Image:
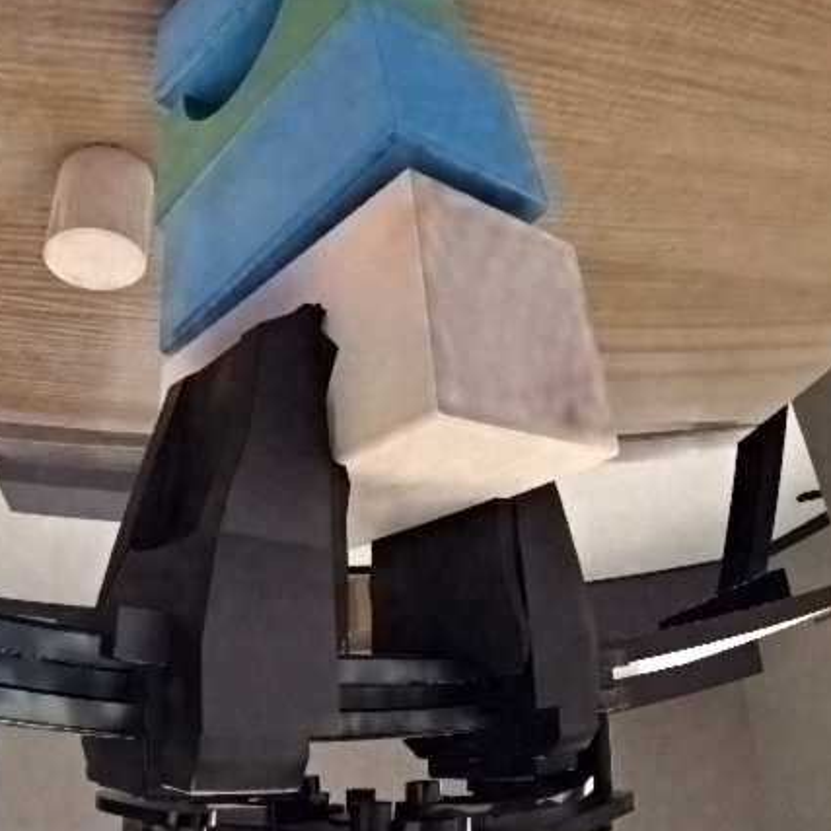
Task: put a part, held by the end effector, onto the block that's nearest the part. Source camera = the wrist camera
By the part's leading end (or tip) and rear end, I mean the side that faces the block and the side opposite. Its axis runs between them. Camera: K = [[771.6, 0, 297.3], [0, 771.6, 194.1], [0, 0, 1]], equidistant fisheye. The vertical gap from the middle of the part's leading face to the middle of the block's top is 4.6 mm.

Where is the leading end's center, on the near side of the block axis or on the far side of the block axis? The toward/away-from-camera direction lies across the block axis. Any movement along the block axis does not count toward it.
near side
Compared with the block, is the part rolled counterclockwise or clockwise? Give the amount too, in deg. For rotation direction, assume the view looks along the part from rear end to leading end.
0°
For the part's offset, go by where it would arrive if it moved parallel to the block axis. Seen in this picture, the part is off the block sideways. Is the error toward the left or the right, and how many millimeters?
Toward the right, 1.3 mm
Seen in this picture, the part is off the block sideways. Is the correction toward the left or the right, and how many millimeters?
Toward the left, 1.3 mm
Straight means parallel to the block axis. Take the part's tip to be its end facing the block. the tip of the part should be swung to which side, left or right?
left
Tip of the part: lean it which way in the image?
Left
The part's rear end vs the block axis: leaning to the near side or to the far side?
far side
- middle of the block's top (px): (337, 293)
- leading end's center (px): (347, 312)
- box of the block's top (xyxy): [154, 126, 557, 396]
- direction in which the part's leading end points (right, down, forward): [-0.01, -0.78, 0.62]
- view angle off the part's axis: 60°
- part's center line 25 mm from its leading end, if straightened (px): (362, 475)
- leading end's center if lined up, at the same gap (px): (339, 319)
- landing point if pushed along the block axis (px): (345, 286)
